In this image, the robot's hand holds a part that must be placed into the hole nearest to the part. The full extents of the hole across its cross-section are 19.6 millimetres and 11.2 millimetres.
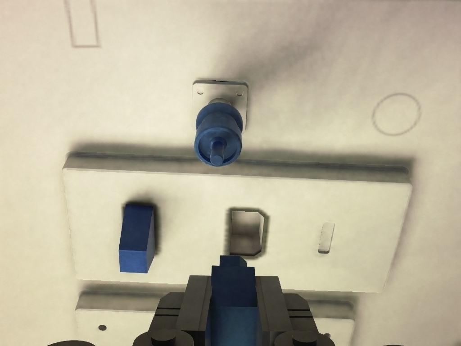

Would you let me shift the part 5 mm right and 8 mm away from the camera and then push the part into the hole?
No. Tilt the part's back end 7° away from the camera, pivoting on its leading end. Roll it 3° clockwise, as seen from its back end. Then make that move, and slide it straight in.
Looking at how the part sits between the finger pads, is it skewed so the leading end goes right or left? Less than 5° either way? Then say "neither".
neither
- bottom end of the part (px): (232, 278)
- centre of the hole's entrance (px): (246, 234)
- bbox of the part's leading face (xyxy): [219, 255, 246, 301]
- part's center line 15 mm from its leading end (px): (232, 311)
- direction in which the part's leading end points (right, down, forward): [0.00, -0.43, 0.90]
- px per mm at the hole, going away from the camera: 2.2
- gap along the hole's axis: 30 mm
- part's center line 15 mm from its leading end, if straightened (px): (233, 317)
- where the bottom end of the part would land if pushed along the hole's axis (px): (232, 217)
